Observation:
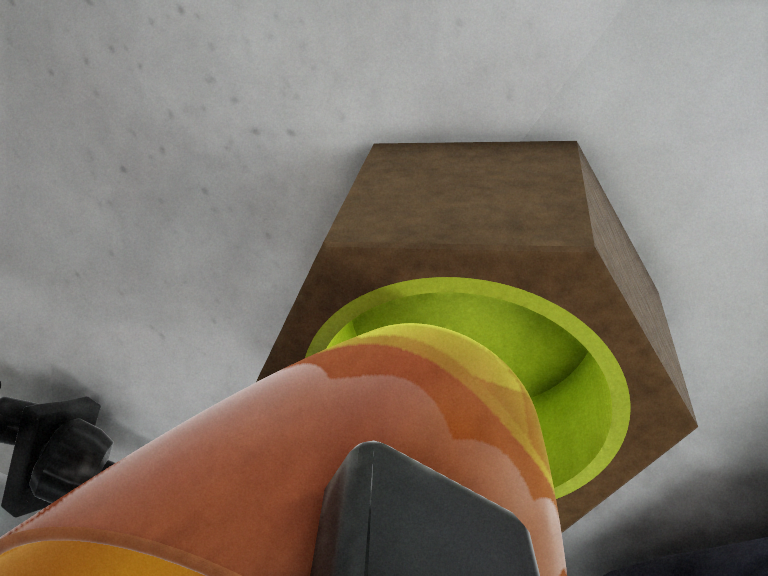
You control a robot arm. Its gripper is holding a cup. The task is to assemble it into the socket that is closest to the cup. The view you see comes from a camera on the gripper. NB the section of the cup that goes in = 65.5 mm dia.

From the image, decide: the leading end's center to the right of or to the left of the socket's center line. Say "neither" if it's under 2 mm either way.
Left
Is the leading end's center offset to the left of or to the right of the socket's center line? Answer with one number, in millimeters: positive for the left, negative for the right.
6
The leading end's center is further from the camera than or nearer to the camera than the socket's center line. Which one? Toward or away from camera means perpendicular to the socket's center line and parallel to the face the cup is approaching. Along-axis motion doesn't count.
Nearer
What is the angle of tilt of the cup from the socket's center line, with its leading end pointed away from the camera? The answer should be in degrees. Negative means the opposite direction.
12.0
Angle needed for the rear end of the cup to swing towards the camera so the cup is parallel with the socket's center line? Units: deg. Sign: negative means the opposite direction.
-12.0
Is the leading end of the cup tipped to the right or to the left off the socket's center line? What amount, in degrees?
Right, 11.0 deg
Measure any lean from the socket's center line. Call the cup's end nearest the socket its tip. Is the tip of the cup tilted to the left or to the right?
The tip is tilted to the right.
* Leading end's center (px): [428, 423]
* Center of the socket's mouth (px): [457, 411]
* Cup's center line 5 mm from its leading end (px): [421, 435]
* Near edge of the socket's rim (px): [476, 294]
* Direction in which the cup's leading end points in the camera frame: [0.36, -0.36, 0.86]
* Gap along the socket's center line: 11 mm
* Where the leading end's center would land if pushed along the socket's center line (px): [433, 388]
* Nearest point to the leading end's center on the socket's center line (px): [453, 446]
